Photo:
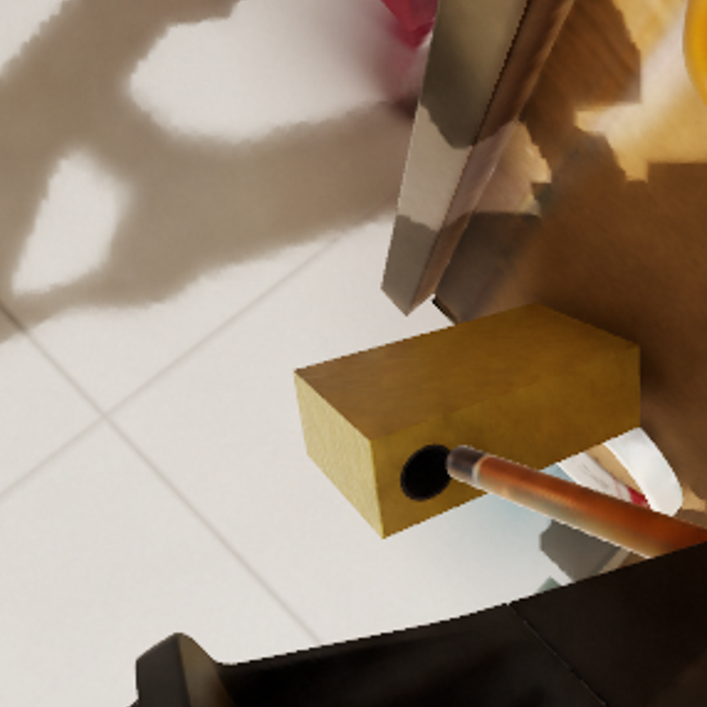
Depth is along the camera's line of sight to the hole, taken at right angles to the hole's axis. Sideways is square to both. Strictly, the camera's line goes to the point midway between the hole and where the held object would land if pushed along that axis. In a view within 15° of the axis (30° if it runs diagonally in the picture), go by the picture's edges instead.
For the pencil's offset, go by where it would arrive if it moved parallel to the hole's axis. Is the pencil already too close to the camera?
Yes

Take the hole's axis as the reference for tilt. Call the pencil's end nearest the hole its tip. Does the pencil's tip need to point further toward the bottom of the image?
No

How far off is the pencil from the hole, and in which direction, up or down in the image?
6.2 mm up

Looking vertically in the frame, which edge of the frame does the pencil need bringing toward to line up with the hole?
The bottom edge
